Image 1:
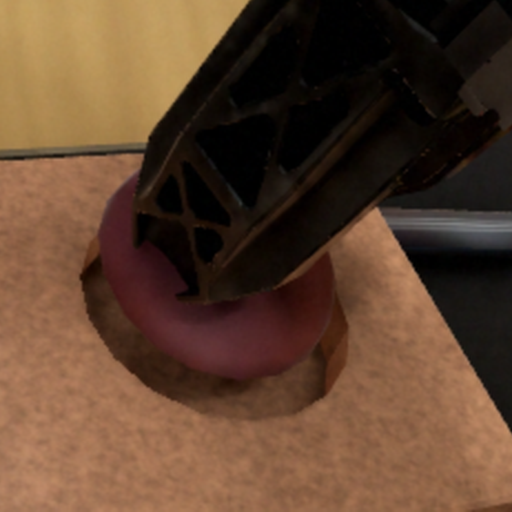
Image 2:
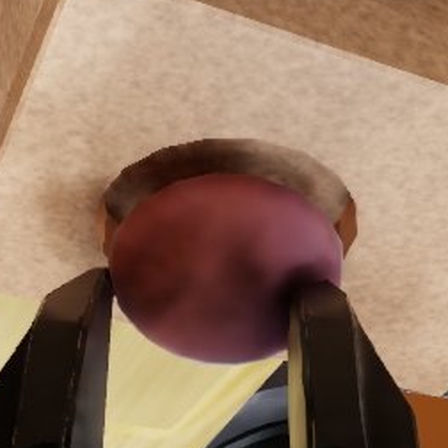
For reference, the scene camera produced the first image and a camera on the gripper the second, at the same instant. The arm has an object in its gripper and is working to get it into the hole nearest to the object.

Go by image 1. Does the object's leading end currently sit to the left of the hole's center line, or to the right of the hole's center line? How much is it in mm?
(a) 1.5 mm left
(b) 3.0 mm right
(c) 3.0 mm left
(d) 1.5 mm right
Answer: c

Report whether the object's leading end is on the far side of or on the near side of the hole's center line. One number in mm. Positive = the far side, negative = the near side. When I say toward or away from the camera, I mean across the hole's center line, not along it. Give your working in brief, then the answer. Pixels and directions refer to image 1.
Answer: Image 1: leading end at x=210, y=274, hole at x=217, y=303
Image 2: leading end at x=225, y=257, hole at x=226, y=229
Let g be the gap along the axis, d the offset away from image 1's camera, and s the offset to the right in image 1
s ≈ -3.0 mm
In image 1 it looks 3.4 mm out along the axis: 0.71 g + 0.71 d + 0.01 s = 3.4
In image 2 it looks -0.1 mm across the axis (right is positive): -0.91 d - 0.41 s = -0.1
Solving: g = 3.4 mm, d = 1.5 mm
=> 1.5

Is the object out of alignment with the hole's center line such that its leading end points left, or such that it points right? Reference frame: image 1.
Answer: left

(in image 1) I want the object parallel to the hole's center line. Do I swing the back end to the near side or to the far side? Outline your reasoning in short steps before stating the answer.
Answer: Leading end at x=210, y=274
10 mm back along its center line: x=237, y=239
If it were straight, that would be at x=230, y=232
The difference has a component of 2.7 px to the near side
At about 4.41 px/mm, that's 2.7 / 4.41 = 0.6 mm
Its back end leans asin(0.6 / 10) = 3° that way, so its leading end points to the far side
=> far side
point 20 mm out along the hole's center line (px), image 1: x=260, y=217
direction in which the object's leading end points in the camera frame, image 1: [-0.41, 0.58, 0.71]
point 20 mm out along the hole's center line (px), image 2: x=227, y=326
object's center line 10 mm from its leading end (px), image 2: x=225, y=298
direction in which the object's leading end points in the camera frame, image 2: [0.01, -0.67, 0.74]
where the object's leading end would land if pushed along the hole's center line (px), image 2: x=225, y=241
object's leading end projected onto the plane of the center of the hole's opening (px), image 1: x=203, y=288
